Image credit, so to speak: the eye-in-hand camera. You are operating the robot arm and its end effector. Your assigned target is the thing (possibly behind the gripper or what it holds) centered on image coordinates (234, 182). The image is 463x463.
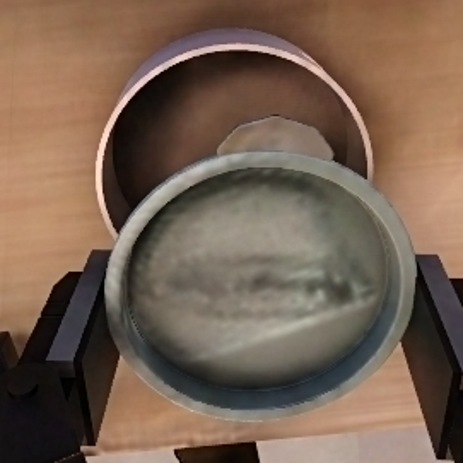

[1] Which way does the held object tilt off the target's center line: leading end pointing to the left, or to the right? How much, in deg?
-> 1 degree left
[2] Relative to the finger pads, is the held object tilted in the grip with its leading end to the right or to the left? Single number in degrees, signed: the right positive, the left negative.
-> -6
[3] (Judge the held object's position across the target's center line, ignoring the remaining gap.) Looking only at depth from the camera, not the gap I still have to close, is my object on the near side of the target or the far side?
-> It's on the far side.
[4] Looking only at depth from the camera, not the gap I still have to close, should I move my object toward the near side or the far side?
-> Toward the near side.
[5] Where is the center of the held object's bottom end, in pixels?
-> (257, 276)
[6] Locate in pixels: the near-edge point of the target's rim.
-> (211, 50)
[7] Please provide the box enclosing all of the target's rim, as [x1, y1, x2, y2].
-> [103, 51, 367, 295]
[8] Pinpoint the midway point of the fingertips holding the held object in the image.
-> (260, 285)
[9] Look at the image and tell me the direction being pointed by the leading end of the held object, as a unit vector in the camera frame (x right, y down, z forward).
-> [-0.04, -0.34, 0.94]
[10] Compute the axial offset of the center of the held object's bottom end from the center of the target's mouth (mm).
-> 7.8
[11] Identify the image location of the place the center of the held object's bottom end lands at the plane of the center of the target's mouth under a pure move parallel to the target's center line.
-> (254, 259)
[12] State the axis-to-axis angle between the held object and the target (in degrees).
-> 1
